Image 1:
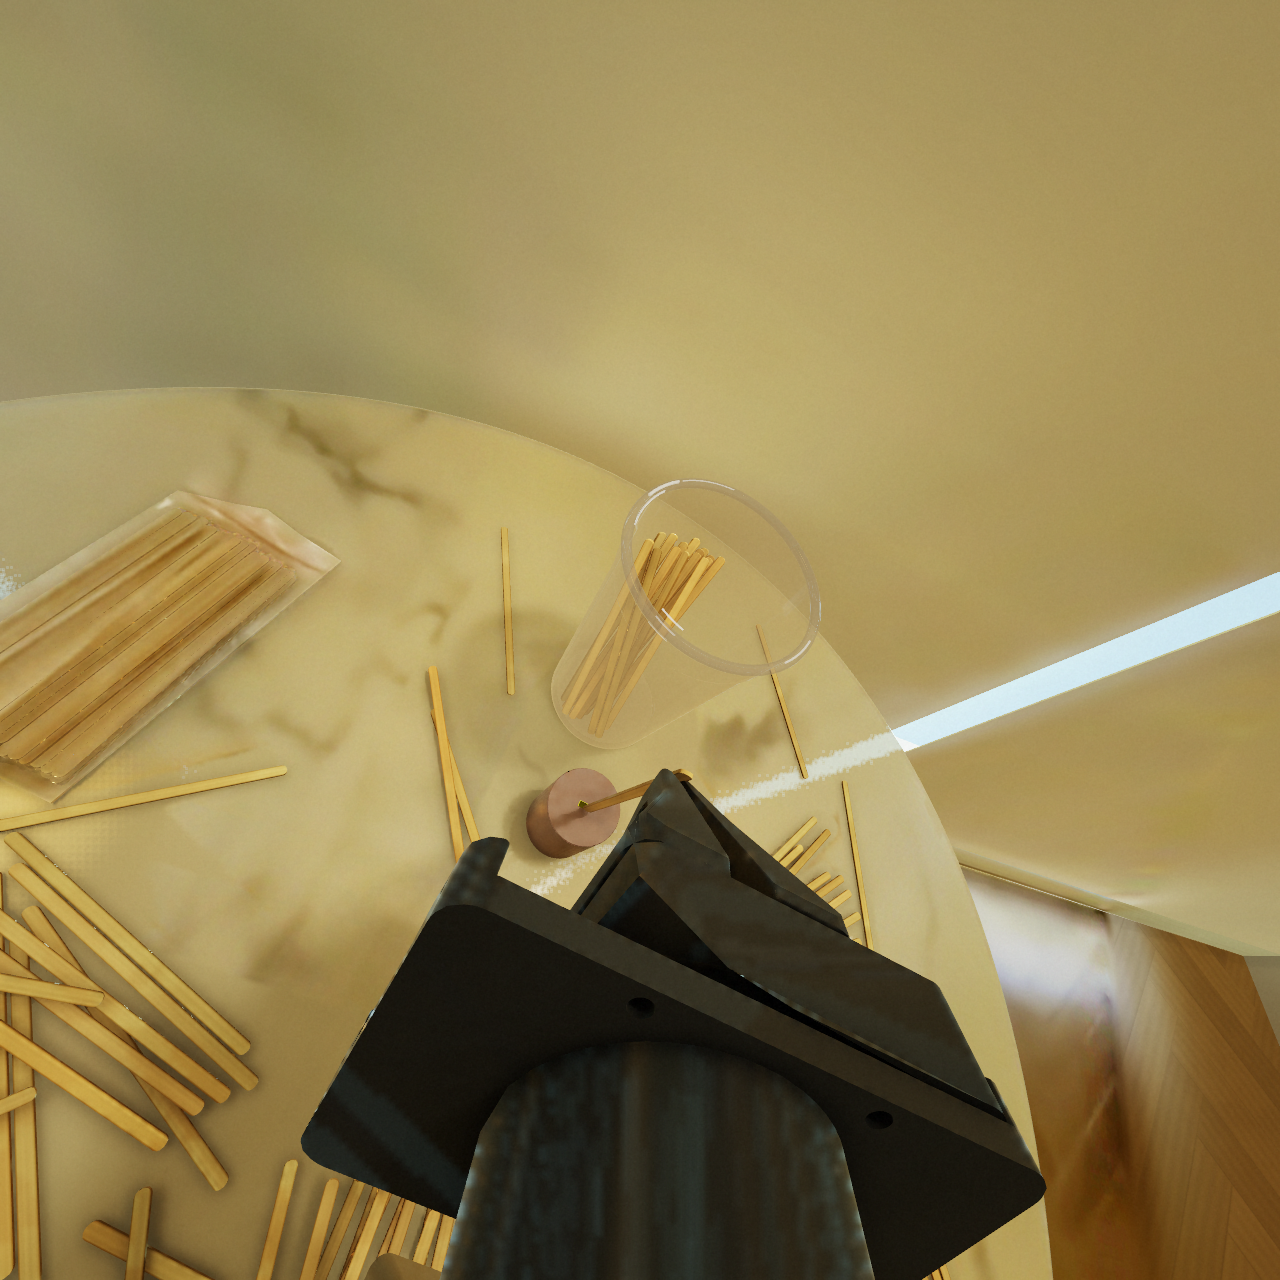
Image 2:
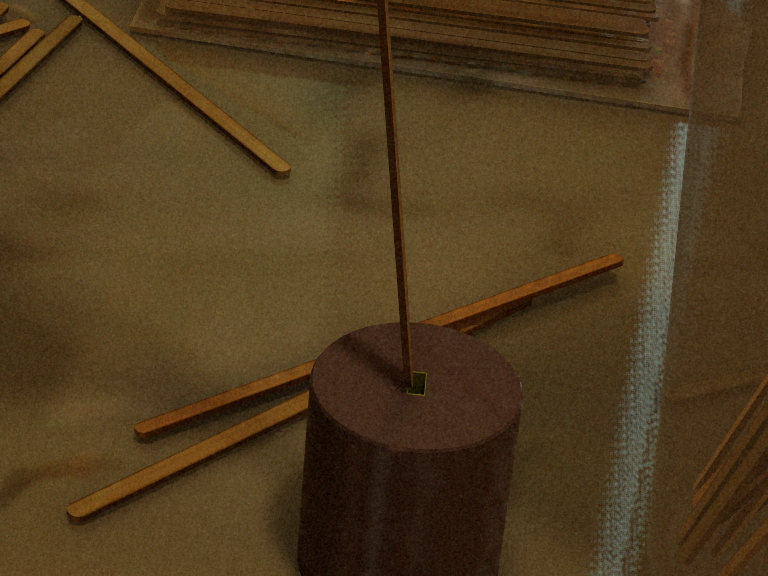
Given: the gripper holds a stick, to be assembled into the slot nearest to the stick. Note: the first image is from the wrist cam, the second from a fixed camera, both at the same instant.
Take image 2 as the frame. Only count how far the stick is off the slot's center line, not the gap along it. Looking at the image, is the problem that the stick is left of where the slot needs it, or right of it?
It's left of it.
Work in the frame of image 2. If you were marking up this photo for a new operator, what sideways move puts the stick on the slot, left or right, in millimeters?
Right, 1 mm
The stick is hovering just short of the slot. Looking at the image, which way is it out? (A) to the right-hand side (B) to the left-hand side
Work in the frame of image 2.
B
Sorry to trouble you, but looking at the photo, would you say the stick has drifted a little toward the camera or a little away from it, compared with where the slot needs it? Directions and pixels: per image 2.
toward
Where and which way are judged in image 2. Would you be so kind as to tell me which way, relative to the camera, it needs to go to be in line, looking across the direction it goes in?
Away from the camera
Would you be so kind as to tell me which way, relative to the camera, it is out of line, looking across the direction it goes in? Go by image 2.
Toward the camera
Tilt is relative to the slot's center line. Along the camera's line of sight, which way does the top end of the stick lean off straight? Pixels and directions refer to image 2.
Away from the camera
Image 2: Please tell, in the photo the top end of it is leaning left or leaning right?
left
